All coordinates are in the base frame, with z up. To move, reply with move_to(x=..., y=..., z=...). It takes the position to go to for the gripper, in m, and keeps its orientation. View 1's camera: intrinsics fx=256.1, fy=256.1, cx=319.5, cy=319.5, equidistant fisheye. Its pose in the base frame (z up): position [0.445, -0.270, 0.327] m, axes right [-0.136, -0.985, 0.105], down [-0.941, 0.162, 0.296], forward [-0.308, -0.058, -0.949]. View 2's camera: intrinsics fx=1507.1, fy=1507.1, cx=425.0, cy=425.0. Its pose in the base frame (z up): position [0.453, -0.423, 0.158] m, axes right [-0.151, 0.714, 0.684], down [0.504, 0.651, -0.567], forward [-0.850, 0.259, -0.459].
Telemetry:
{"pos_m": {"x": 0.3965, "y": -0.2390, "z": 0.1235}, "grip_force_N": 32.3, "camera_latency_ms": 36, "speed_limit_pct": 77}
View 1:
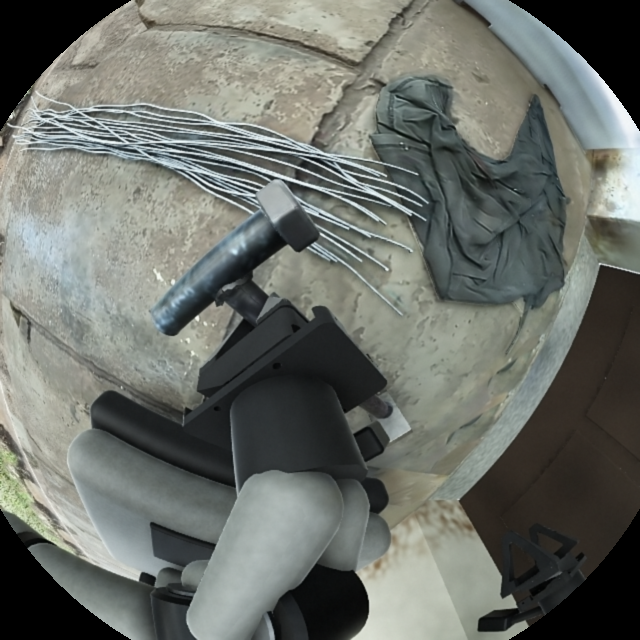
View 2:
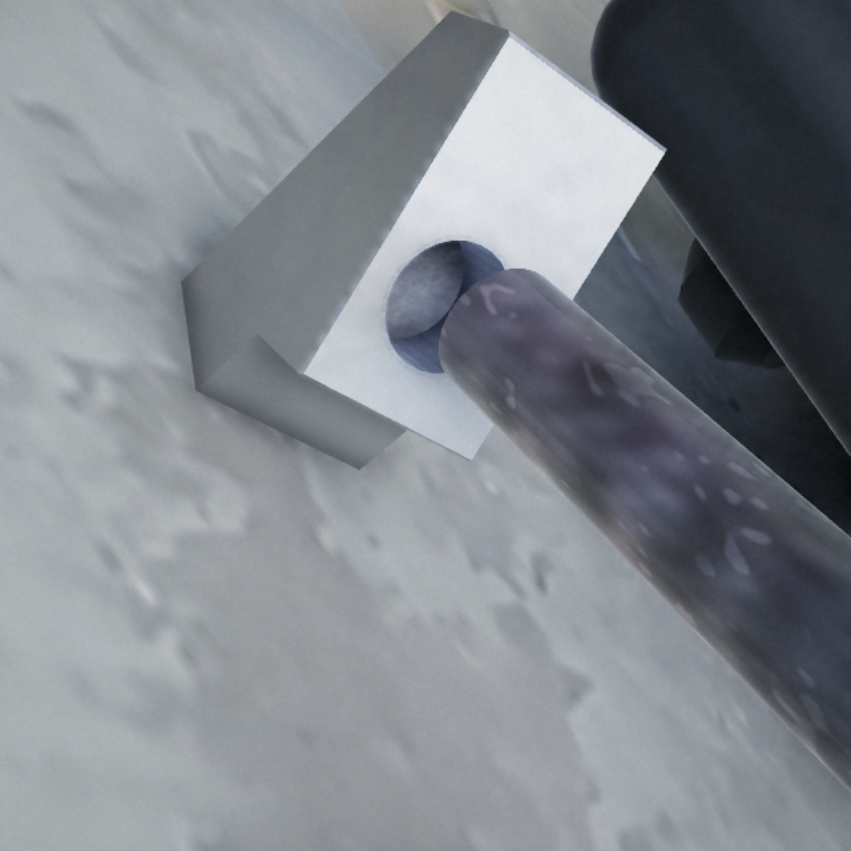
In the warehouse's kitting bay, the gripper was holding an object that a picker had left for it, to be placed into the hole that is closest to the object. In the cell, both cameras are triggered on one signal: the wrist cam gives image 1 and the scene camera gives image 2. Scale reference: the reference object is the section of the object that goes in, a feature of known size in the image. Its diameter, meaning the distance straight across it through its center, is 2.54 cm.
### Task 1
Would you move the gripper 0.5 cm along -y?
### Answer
move_to(x=0.3965, y=-0.2440, z=0.1235)
